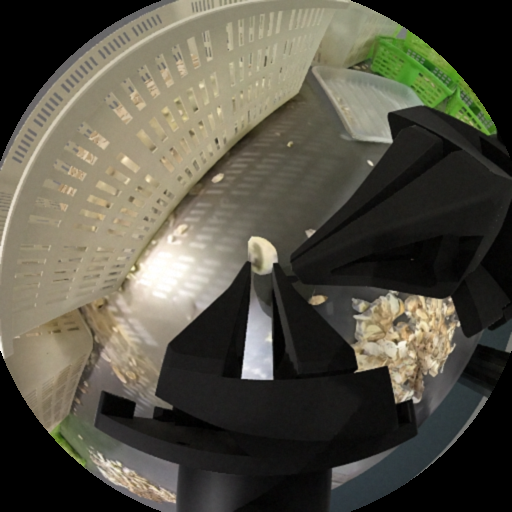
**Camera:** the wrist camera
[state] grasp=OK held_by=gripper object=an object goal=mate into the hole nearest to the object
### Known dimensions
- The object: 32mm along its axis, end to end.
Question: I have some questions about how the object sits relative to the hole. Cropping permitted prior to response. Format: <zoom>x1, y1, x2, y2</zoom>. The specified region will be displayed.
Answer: <zoom>230, 210, 340, 320</zoom>
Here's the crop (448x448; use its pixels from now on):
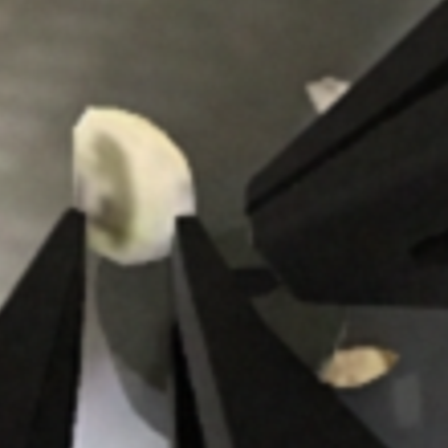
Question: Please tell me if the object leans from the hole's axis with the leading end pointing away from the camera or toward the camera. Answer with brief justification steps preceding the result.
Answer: If it were straight, the object would be seen about 28° from end-on
It's seen about 40° from end-on
Its tail end leans 40 - 28 = 12° away from the camera, so its leading end points toward the camera
Final answer: toward
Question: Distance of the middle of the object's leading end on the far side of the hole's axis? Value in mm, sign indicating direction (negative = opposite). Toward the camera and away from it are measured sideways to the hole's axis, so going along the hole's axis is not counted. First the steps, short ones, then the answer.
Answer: Leading end at (142, 260), hole at (223, 283)
Gap along the axis ≈ 23.4 mm
Pushed straight in, it lands at (152, 318)
Its miss has a component of 29.5 px toward the camera
Scale that way ≈ 4.81 px/mm
Offset = 29.5 / 4.81 = 6.1 mm
Final answer: -6.1
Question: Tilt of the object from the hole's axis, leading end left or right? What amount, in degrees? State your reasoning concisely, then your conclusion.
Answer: Leading end at (142, 260)
30 mm back along its center line: (117, 117)
If it were straight, that would be at (122, 150)
The difference has a component of 4.0 px left
At about 7.7 px/mm, that's 4.0 / 7.7 = 0.5 mm
Its tail end leans asin(0.5 / 30) = 1° that way, so its leading end points right
Final answer: right, 1°
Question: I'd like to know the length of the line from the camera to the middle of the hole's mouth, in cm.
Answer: 14.6 cm
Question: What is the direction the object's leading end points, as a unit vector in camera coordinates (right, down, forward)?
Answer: [0.14, 0.70, 0.70]
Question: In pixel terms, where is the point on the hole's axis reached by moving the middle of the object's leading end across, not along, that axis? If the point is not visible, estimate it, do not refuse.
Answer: (224, 220)
